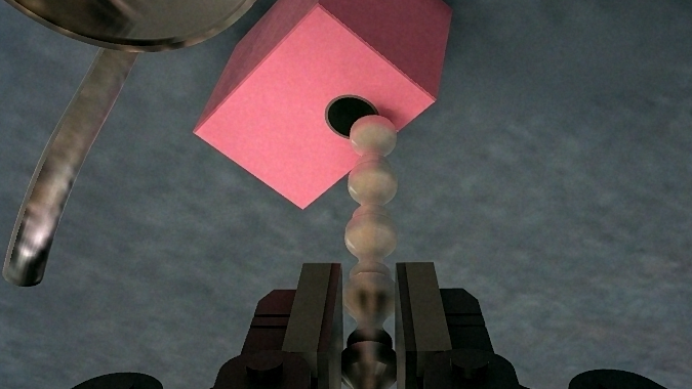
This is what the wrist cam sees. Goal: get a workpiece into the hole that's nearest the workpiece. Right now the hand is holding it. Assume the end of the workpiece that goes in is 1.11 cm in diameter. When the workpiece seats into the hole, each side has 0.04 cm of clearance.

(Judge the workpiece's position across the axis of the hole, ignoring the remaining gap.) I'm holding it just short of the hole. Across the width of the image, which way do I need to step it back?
To the left.

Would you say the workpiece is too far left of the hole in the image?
No

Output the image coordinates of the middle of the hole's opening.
(352, 117)

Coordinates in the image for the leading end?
(373, 130)

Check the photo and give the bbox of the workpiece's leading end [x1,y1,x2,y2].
[350, 112, 396, 148]

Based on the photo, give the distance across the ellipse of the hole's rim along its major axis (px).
50 px

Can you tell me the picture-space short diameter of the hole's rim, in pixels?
39 px

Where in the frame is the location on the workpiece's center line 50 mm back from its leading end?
(369, 296)

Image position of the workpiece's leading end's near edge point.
(378, 113)

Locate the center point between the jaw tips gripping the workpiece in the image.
(369, 328)

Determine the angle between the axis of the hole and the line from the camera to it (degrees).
39 deg

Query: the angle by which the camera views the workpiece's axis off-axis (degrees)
40 deg

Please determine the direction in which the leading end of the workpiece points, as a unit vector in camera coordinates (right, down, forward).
[0.00, -0.69, 0.72]

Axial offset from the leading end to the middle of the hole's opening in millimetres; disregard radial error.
4 mm

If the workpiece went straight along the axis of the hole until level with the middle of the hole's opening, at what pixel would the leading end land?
(375, 121)

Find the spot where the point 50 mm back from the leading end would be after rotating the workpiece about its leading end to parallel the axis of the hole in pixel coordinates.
(332, 289)

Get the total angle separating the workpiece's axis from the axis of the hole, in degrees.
8 deg
